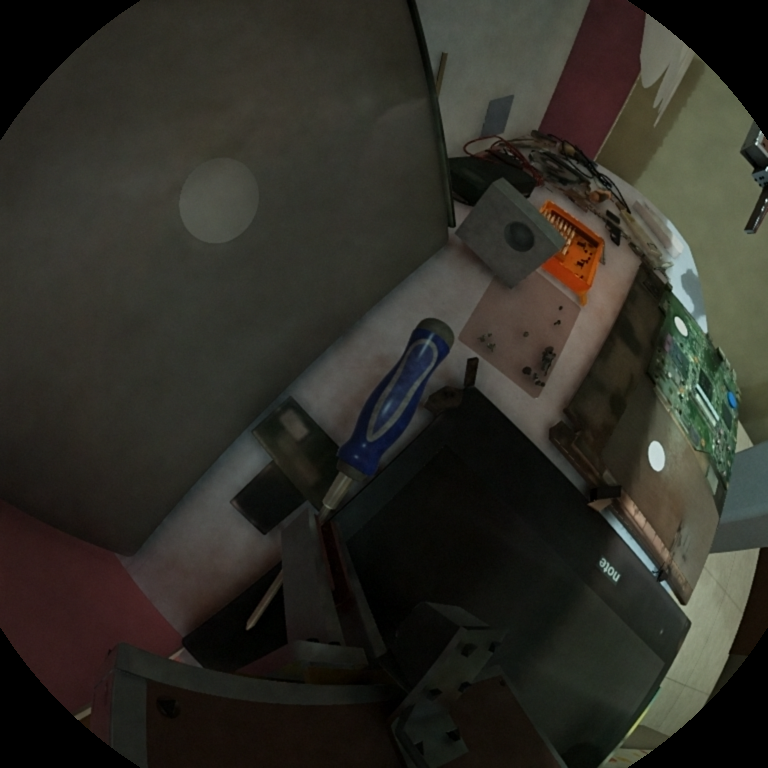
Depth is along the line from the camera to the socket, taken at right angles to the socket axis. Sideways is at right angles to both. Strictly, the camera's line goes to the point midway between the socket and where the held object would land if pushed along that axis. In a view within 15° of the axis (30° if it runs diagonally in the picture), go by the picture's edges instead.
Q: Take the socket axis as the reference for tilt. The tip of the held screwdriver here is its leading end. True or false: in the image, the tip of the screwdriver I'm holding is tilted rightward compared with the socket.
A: False
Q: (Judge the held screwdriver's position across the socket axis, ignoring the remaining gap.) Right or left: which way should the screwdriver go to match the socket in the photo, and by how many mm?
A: Left, 5.6 mm
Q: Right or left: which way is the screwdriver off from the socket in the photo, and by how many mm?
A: Right, 5.6 mm
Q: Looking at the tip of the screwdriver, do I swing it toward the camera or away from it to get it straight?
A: Away
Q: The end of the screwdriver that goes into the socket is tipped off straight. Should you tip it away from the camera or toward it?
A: away
